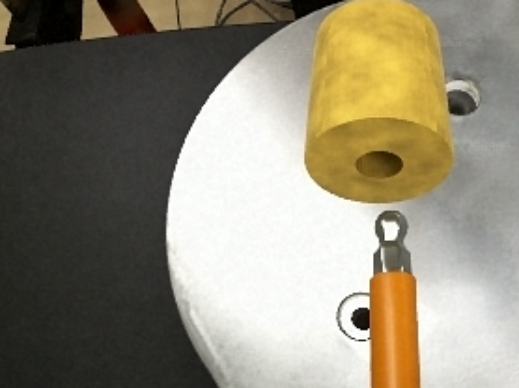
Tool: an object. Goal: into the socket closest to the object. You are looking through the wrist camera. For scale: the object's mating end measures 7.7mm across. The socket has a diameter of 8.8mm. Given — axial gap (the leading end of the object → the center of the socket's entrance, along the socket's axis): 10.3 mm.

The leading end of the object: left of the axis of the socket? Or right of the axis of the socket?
Right
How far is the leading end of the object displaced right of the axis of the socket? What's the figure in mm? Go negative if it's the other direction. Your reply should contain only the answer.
1.9
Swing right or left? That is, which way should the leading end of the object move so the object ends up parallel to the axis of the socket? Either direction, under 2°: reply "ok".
ok
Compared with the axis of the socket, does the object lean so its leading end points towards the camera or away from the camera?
Towards
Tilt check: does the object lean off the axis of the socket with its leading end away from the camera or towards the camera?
Towards
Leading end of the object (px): (390, 214)
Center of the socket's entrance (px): (379, 165)
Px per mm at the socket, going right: 5.4
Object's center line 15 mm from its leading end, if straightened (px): (393, 294)
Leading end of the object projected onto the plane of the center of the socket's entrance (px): (389, 166)
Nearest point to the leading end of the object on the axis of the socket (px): (380, 213)
